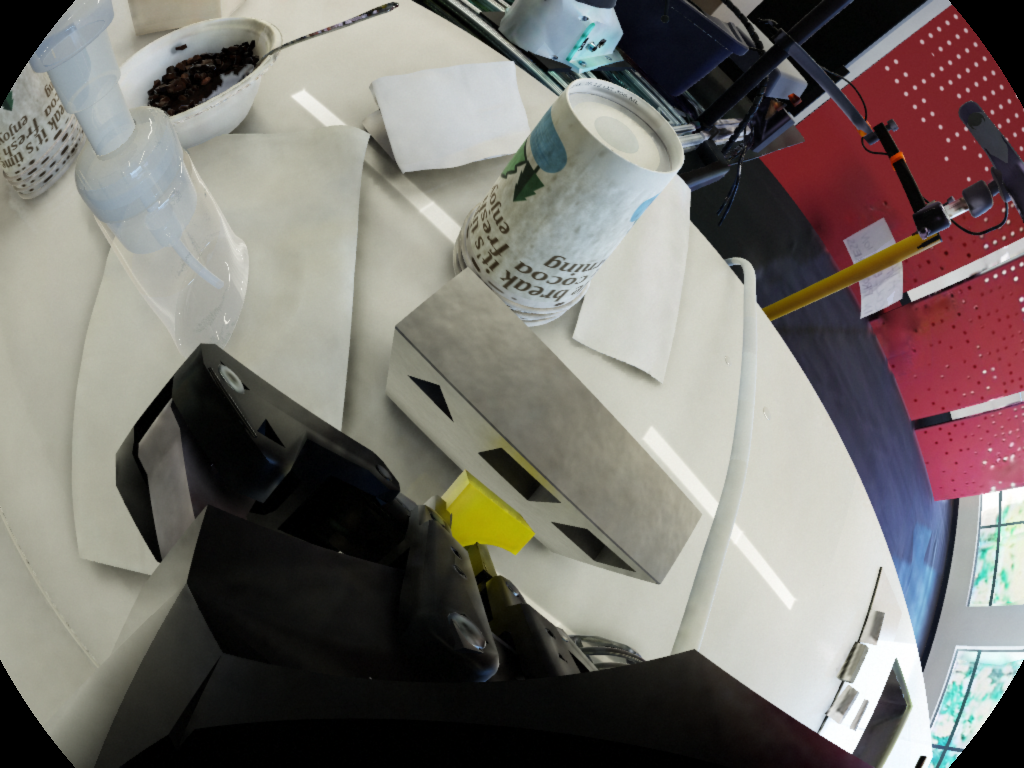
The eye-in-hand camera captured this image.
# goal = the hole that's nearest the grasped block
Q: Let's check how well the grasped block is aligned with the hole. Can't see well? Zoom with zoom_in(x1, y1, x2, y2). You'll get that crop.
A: zoom_in(420, 390, 610, 580)
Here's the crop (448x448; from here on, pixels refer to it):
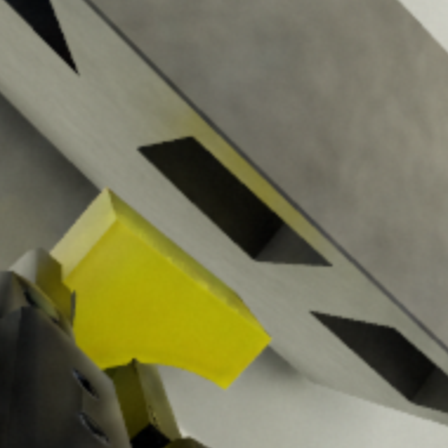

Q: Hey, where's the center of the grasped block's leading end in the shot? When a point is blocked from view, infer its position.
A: (184, 255)

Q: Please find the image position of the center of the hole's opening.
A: (227, 204)

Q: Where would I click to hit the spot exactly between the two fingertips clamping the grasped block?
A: (41, 355)

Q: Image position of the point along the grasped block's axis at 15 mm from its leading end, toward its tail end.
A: (123, 325)

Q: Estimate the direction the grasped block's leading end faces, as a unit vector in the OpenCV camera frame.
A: [0.65, -0.75, 0.14]

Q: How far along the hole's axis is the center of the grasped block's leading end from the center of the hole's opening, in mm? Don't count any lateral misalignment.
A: 11.4 mm

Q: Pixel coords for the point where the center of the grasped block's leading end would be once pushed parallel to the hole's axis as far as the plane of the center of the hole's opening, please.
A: (230, 202)

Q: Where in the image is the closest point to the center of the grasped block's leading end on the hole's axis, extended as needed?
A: (182, 256)

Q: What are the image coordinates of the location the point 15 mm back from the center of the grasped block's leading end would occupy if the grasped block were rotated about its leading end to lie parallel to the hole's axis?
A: (122, 326)

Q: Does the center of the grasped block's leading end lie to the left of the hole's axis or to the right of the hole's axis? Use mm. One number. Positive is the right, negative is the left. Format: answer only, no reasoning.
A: 0.1

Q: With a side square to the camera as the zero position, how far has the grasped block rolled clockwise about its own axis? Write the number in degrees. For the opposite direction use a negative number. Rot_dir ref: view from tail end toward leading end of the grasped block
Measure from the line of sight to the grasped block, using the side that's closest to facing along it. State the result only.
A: 13

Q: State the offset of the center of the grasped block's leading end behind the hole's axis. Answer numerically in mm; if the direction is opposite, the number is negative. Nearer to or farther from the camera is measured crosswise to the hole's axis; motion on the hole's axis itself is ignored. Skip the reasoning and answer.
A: -2.0

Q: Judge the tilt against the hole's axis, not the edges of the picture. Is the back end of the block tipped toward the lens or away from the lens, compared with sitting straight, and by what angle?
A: Away from the lens, 16°

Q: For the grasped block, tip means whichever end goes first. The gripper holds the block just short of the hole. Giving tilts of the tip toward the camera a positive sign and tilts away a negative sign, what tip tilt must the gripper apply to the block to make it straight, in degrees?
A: -16°

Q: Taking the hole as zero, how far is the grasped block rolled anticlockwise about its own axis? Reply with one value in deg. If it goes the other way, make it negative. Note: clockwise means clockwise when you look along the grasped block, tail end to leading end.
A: 1

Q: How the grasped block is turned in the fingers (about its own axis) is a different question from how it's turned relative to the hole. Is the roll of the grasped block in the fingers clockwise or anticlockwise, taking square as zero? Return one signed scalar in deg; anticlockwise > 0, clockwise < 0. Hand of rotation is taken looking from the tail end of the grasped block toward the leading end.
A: 1
